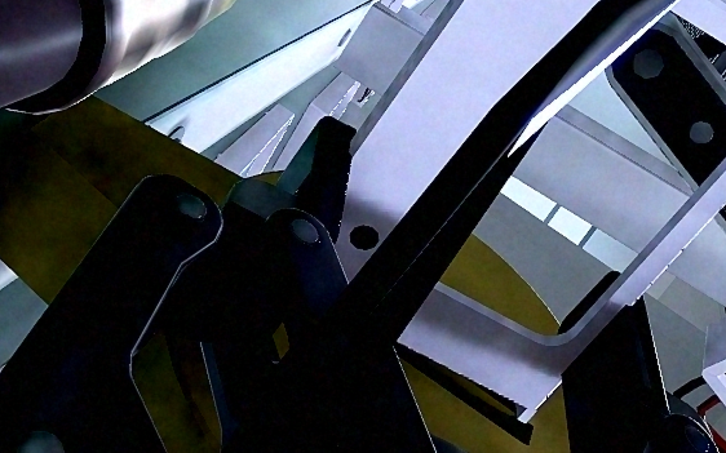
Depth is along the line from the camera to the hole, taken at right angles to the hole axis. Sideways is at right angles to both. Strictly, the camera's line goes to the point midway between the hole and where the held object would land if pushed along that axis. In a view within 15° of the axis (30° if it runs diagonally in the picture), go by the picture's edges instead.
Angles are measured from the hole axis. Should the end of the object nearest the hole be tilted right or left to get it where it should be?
right
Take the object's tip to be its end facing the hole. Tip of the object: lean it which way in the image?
Right
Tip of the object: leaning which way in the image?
Left
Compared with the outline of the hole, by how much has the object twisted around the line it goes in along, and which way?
Anticlockwise, 15.6°.
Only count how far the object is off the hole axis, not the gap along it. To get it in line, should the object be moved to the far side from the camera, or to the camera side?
To the far side from the camera, 4.9 mm.
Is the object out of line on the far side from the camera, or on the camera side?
On the camera side, 4.9 mm.
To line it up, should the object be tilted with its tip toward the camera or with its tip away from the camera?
Tilt it 5.4° with its tip away from the camera.
